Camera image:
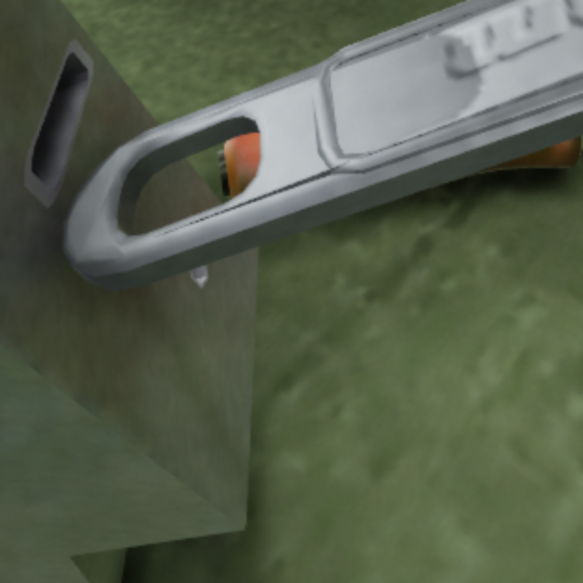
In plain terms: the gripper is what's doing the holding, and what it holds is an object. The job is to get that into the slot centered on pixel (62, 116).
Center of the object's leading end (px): [71, 229]
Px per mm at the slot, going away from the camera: 3.8

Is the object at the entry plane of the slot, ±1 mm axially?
Yes
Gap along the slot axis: 0.7 mm
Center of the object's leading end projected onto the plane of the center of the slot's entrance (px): [67, 230]

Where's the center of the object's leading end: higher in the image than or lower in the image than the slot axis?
Lower

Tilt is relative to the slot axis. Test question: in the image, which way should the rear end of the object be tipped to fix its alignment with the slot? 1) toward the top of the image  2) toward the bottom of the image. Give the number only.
2

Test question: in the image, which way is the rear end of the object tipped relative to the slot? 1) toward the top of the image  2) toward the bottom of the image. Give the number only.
1

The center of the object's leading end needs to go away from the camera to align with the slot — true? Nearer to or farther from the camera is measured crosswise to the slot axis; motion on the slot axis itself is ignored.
Yes

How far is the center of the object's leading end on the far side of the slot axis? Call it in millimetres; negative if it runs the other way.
-7.4

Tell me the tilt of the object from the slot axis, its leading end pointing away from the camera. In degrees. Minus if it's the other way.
+1
